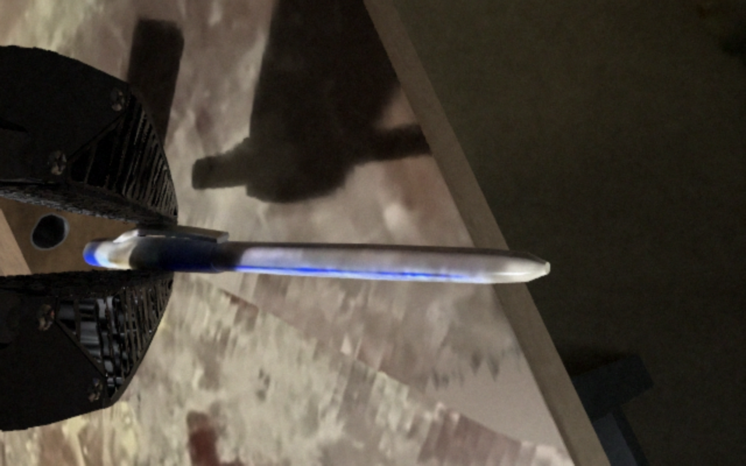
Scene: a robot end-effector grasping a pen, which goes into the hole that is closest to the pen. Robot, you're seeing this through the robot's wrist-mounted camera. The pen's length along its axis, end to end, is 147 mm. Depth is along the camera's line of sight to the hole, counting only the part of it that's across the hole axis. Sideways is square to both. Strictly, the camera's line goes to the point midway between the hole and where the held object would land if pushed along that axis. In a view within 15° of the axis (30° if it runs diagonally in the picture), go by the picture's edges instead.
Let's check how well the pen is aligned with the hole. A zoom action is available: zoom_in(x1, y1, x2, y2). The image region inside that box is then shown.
zoom_in(0, 170, 200, 370)
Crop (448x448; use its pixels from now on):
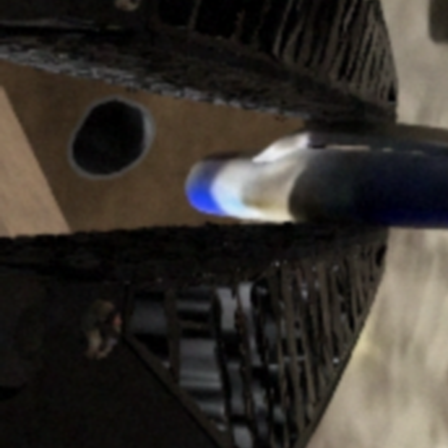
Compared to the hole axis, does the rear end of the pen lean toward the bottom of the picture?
no
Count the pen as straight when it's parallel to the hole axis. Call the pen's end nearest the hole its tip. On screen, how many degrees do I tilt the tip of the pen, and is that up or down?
13°, up
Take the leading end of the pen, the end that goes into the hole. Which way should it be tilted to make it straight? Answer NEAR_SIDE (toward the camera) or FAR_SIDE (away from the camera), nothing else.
NEAR_SIDE
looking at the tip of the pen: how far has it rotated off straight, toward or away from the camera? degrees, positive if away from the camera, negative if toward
+11°
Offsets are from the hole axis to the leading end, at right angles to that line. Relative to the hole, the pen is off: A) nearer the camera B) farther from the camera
B
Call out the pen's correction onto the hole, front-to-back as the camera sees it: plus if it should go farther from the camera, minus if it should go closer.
-3 mm
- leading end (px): (209, 181)
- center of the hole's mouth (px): (112, 140)
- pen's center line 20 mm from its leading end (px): (295, 185)
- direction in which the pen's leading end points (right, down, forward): [-0.79, -0.01, 0.61]
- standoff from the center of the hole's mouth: 19 mm
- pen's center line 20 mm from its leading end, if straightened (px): (301, 227)
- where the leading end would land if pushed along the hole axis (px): (130, 142)
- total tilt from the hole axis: 16°
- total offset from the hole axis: 3 mm
